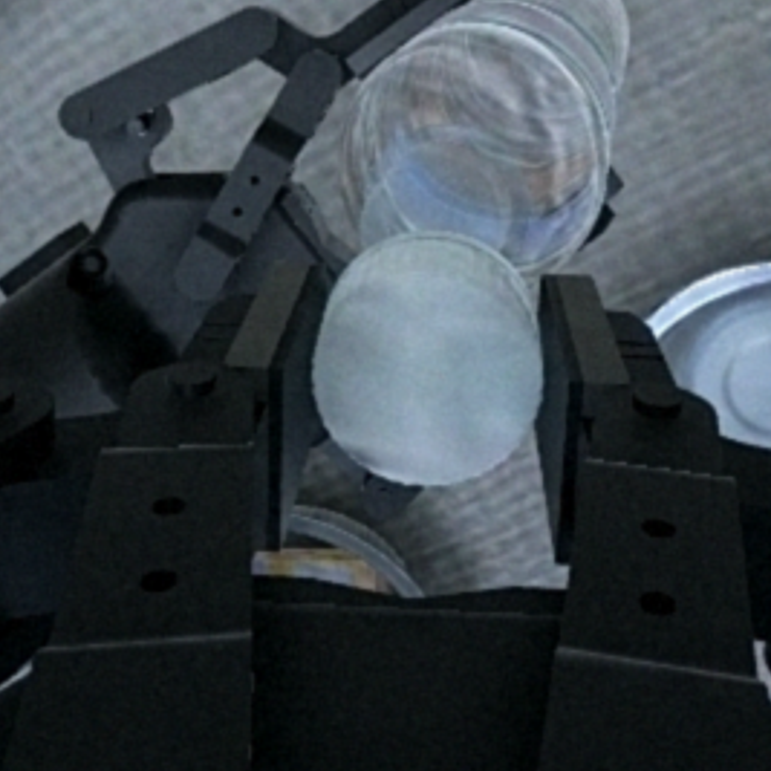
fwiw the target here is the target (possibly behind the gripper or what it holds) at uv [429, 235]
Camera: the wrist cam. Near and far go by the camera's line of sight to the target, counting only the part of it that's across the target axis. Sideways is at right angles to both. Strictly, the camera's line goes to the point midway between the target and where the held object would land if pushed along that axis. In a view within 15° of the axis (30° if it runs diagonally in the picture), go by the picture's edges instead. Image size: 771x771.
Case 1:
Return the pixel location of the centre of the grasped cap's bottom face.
[430, 334]

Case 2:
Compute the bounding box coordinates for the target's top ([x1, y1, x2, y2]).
[359, 166, 500, 302]

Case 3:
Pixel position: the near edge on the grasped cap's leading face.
[478, 240]

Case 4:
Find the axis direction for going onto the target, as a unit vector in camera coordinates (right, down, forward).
[0.18, -0.26, 0.95]

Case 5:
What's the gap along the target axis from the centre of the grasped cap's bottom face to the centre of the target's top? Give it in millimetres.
37.5 mm

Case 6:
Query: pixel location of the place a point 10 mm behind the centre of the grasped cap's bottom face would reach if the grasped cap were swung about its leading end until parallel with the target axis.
[416, 366]

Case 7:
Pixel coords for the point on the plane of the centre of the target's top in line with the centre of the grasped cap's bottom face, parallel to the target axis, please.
[472, 243]

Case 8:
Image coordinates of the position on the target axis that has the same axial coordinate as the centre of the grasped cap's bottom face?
[377, 324]

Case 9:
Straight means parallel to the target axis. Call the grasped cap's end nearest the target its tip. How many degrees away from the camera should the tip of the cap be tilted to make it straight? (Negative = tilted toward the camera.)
-7°

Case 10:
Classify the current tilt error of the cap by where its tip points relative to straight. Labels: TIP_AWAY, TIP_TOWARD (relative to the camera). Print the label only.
TIP_AWAY

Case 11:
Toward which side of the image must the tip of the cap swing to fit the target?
Right

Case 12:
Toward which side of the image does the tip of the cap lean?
Left

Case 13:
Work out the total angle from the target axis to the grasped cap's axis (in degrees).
9
